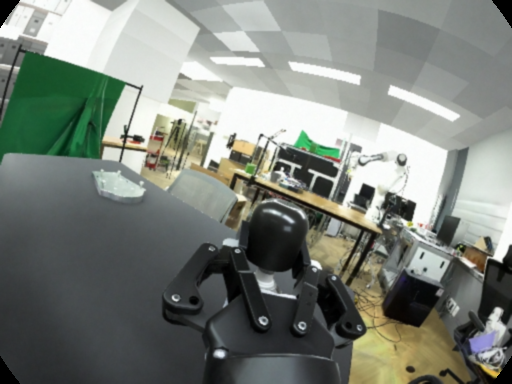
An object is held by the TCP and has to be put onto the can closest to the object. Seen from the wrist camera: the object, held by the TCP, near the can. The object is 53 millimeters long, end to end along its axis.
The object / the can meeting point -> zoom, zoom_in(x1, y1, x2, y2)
zoom_in(200, 190, 310, 300)
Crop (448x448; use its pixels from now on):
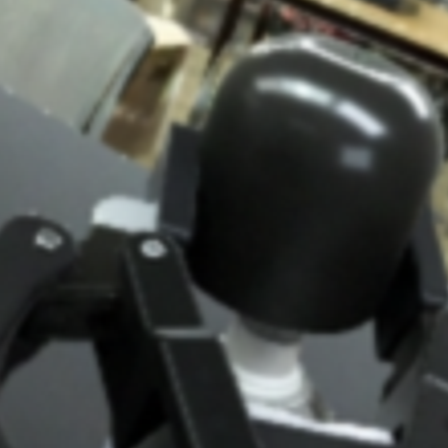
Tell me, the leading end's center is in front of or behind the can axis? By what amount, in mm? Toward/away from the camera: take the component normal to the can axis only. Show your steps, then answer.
Leading end at (272, 264), can at (271, 323)
Gap along the axis ≈ 11.9 mm
Pushed straight on, it lands at (255, 306)
Its miss has a component of 9.9 px away from the viewer
Scale that way ≈ 1.98 px/mm
Offset = 9.9 / 1.98 = 5.0 mm
=> Behind, 5.0 mm
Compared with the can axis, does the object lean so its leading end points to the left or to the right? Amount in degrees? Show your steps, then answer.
Leading end at (272, 264)
50 mm back along its center line: (352, 69)
If it were straight, that would be at (350, 66)
The difference has a component of 3.0 px to the right
At about 4.65 px/mm, that's 3.0 / 4.65 = 0.6 mm
Its top leans asin(0.6 / 50) = 1° that way, so its leading end points to the left
=> Left, 1°
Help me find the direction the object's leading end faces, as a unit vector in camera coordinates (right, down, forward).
[-0.32, 0.92, 0.22]
